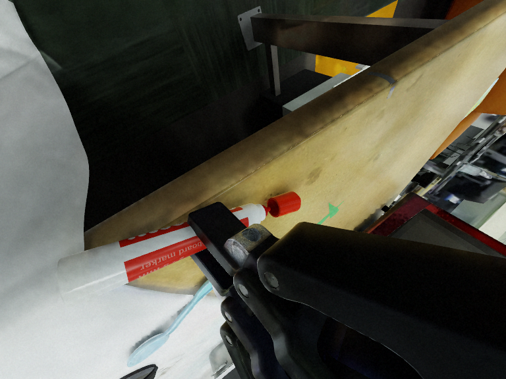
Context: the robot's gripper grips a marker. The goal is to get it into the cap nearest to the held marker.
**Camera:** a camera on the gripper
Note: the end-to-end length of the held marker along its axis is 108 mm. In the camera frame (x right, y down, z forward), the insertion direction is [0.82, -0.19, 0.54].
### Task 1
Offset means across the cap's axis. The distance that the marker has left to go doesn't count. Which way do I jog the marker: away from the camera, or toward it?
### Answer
away
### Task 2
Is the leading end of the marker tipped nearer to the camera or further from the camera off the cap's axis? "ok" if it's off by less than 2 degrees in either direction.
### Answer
further
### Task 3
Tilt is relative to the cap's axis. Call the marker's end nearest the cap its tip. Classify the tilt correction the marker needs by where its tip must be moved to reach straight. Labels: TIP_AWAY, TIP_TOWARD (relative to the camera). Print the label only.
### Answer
TIP_TOWARD
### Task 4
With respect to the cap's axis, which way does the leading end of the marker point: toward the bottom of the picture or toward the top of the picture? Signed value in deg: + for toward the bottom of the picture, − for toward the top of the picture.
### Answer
-1
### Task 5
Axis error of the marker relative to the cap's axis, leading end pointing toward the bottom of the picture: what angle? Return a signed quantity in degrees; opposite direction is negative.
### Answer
-1
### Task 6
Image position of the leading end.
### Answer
(269, 208)
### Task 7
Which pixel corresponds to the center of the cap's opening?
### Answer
(273, 207)
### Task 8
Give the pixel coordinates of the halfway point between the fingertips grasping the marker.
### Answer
(200, 223)
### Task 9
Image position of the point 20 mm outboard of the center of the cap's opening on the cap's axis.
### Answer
(252, 214)
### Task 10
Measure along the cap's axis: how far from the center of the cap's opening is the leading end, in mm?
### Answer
7 mm
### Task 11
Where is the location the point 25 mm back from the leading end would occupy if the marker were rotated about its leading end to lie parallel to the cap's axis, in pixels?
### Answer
(240, 217)
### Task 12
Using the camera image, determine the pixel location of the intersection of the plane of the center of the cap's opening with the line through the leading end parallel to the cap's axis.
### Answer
(276, 206)
